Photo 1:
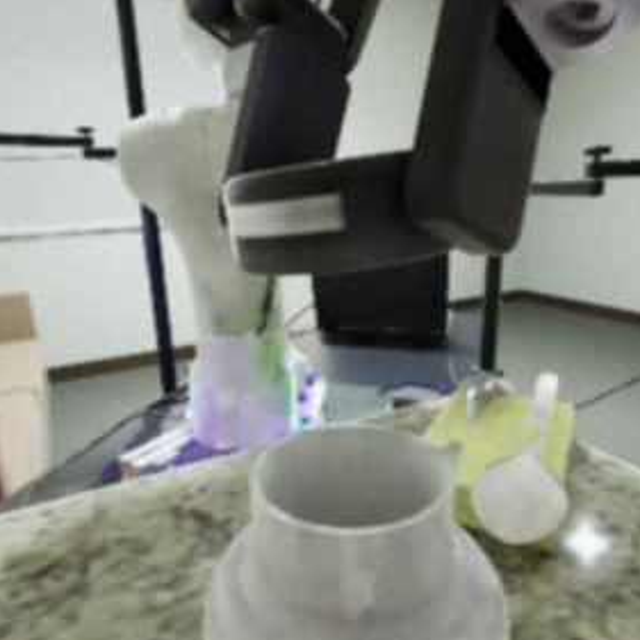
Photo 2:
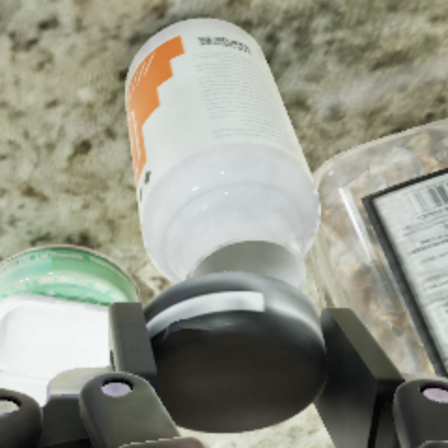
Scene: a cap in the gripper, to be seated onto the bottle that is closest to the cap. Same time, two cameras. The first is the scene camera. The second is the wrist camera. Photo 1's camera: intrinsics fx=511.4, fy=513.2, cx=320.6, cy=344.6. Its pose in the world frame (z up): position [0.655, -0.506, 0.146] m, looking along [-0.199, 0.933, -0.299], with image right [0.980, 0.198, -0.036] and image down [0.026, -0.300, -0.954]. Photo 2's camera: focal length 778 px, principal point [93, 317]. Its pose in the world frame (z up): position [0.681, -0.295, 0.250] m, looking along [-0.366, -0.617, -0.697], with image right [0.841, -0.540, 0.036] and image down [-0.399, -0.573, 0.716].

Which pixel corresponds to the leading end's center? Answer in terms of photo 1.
[351, 250]
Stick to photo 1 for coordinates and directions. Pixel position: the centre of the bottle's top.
[350, 468]
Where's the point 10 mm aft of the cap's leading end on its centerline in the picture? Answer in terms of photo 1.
[344, 190]
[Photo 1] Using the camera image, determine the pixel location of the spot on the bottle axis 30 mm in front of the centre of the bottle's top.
[346, 277]
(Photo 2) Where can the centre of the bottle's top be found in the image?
[245, 283]
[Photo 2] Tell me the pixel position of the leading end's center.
[224, 332]
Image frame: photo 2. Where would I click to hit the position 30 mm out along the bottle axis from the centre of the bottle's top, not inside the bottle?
[267, 371]
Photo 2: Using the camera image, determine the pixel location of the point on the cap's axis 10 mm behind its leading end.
[228, 369]
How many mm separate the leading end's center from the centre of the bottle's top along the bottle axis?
31 mm
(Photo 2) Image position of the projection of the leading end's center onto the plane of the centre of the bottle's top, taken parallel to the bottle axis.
[205, 239]
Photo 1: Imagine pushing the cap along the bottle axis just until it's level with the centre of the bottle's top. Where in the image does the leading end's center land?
[354, 415]
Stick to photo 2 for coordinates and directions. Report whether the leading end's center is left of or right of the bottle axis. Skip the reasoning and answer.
Left
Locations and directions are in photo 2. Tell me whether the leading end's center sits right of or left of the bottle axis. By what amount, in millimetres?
7 mm left
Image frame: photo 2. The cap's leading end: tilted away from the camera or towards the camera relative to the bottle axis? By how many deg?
3.4 deg towards
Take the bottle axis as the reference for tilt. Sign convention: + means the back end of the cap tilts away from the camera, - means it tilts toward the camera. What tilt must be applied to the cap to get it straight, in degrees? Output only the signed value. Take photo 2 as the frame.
-3.4
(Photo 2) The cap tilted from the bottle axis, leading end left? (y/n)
No
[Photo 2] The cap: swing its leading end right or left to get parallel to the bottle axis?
Left
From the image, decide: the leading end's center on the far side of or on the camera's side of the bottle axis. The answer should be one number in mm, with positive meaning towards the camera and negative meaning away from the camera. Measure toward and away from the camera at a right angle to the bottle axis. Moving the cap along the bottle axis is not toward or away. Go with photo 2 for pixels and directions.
18
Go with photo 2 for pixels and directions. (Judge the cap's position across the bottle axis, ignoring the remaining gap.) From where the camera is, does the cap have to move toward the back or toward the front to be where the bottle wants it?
back
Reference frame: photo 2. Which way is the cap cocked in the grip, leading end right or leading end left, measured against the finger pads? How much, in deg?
1.0 deg right
